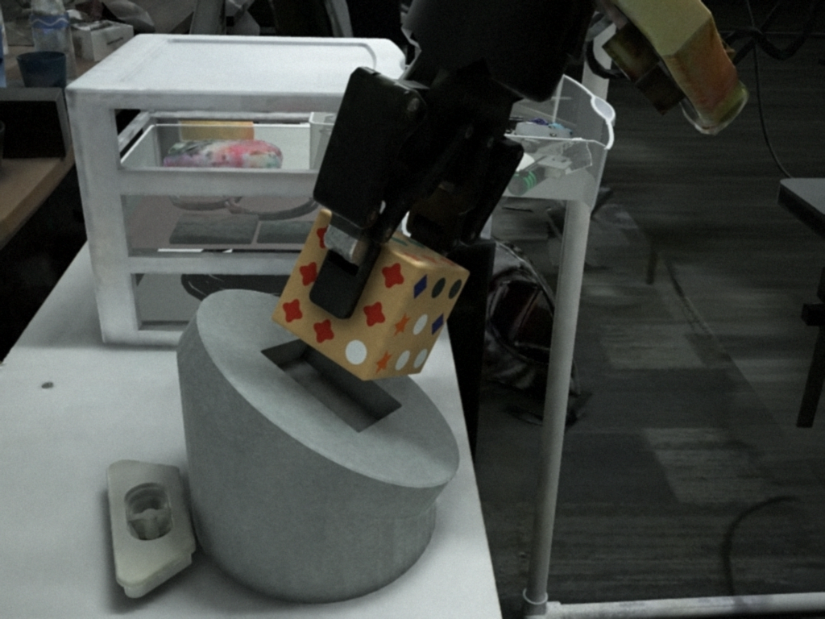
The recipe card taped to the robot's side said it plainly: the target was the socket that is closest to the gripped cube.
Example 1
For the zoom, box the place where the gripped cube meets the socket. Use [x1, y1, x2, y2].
[160, 180, 440, 460]
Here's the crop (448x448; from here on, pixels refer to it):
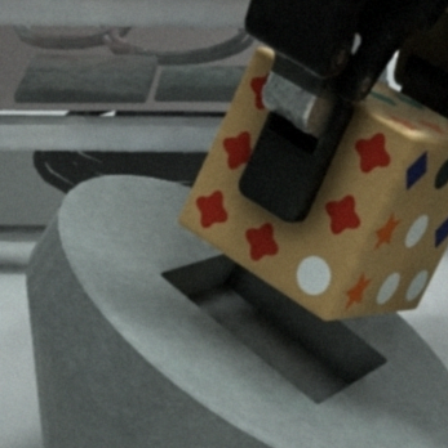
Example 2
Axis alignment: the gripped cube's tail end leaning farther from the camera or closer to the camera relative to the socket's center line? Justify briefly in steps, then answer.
If it were straight, the gripped cube would be seen about 70° from end-on
It's seen about 74° from end-on
Its tail end leans 74 - 70 = 4° farther from the camera, so its leading end points closer to the camera
=> farther
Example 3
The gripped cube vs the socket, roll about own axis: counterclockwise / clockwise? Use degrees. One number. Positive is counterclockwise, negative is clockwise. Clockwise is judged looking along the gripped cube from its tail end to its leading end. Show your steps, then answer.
Across its leading end, its midline runs from (229, 222) to (373, 317)
Matched to the socket, that would run from (221, 223) to (380, 315)
So it's rolled about 10° clockwise
=> -10
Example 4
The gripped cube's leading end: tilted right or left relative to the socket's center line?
right
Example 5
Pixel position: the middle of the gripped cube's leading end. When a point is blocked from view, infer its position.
(299, 268)
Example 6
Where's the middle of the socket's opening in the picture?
(279, 319)
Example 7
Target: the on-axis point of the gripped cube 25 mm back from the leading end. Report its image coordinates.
(334, 195)
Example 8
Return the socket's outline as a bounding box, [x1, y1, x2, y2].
[158, 246, 389, 405]
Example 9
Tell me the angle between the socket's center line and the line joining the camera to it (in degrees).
67
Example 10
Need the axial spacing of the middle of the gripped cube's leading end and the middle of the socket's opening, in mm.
18.0
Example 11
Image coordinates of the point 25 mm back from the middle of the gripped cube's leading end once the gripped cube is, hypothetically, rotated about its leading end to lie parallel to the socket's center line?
(343, 203)
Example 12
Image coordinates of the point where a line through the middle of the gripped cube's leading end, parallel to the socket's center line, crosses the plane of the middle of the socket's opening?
(268, 314)
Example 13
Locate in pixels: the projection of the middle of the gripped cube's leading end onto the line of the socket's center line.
(310, 274)
